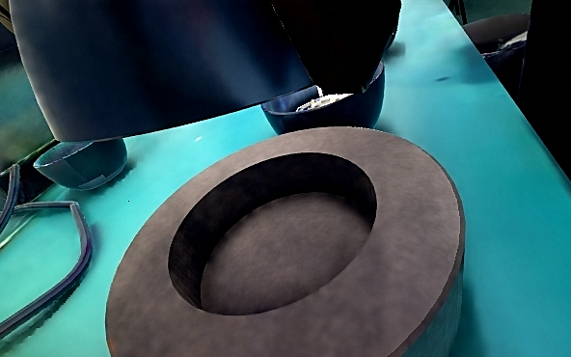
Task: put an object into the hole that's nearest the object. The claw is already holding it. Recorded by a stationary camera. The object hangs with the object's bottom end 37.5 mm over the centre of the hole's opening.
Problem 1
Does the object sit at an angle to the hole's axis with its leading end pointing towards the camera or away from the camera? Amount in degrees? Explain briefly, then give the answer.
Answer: Leading end at [211, 93]
10 mm back along its center line: [195, 44]
If it were straight, that would be at [188, 47]
The difference has a component of 0.5 px away from the camera
At about 0.47 px/mm, that's 0.5 / 0.47 = 1.1 mm
Its top leans asin(1.1 / 10) = 6° that way, so its leading end points towards the camera
Final answer: 6 deg towards
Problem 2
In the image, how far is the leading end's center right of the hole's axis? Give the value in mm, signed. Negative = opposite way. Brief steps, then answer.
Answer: Leading end at [211, 93], hole at [266, 213]
Gap along the axis ≈ 37.5 mm
Pushed straight in, it lands at [269, 210]
Its miss has a component of 3.7 px right
Scale that way ≈ 3.33 px/mm
Offset = 3.7 / 3.33 = 1.1 mm
Final answer: +1.1
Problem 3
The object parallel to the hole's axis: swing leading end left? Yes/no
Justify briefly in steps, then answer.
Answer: Leading end at [211, 93]
10 mm back along its center line: [195, 44]
If it were straight, that would be at [188, 47]
The difference has a component of 7.7 px right
At about 4.78 px/mm, that's 7.7 / 4.78 = 1.6 mm
Its top leans asin(1.6 / 10) = 9° that way, so its leading end points left
Final answer: No
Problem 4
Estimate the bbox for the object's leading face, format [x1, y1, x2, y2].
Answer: [56, 60, 349, 144]
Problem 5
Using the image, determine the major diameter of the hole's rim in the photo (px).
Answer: 223
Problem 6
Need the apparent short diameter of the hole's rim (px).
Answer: 142
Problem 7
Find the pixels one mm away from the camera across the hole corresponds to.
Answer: 2.0
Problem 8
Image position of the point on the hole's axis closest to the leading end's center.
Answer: [206, 95]
